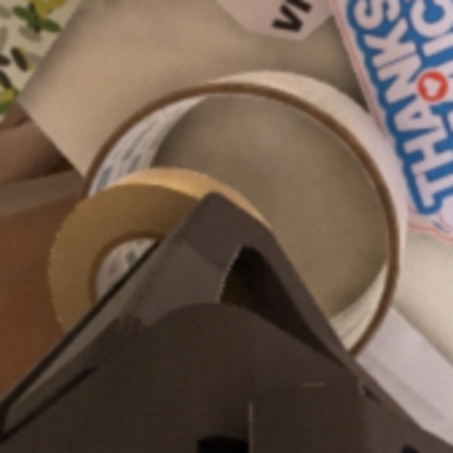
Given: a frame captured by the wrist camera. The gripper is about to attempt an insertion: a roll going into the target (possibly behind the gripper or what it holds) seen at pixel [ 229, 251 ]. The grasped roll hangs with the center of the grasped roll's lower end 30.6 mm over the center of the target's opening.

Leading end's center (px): [178, 277]
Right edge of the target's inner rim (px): [388, 260]
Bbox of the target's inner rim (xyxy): [84, 95, 387, 395]
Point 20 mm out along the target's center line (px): [206, 274]
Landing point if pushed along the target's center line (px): [216, 241]

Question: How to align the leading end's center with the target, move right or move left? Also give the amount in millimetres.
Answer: Right, 3.2 mm

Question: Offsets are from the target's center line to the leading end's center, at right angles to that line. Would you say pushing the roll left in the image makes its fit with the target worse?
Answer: Yes

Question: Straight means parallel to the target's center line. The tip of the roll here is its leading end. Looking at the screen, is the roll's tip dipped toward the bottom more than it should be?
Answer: No

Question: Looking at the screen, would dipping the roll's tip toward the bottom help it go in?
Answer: Yes

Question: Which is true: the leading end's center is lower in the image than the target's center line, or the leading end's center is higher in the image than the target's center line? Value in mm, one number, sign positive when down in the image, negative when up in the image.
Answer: -2.3
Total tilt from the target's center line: 8°
